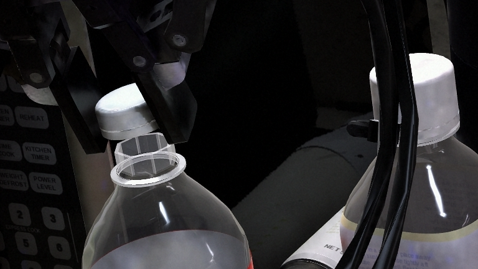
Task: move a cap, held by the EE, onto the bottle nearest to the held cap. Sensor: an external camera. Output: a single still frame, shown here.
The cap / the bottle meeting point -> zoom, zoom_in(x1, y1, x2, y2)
zoom_in(80, 70, 220, 210)
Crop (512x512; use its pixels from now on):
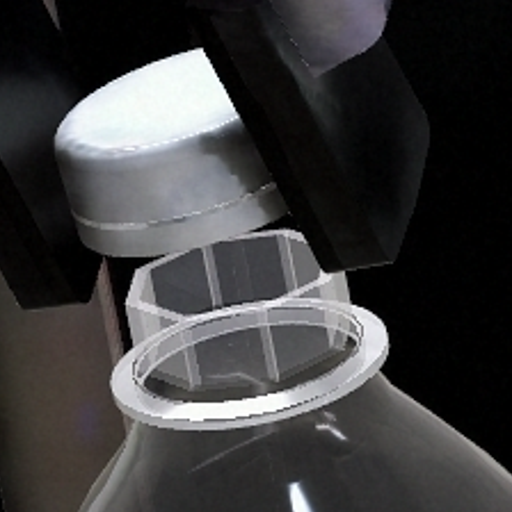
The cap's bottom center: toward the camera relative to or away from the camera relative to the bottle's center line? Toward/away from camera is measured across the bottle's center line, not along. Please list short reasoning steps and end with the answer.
Bottom at (213, 196), bottle at (231, 273)
Gap along the axis ≈ 10.5 mm
Pushed straight on, it lands at (231, 289)
Its miss has a component of 15.8 px toward the camera
Scale that way ≈ 3.78 px/mm
Offset = 15.8 / 3.78 = 4.2 mm
So: Toward
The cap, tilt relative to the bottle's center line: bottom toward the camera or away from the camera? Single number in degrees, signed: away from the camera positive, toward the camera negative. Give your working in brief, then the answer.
If it were straight, the cap would be seen about 68° from end-on
It's seen about 70° from end-on
Its tail end leans 70 - 68 = 2° away from the camera, so its bottom points toward the camera
So: -2
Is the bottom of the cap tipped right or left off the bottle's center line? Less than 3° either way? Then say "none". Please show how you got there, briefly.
Bottom at (213, 196)
10 mm back along its center line: (183, 108)
If it were straight, that would be at (196, 106)
The difference has a component of 13.0 px left
At about 9.92 px/mm, that's 13.0 / 9.92 = 1.3 mm
Its tail end leans asin(1.3 / 10) = 7° that way, so its bottom points right
So: Right
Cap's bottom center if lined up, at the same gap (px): (214, 180)
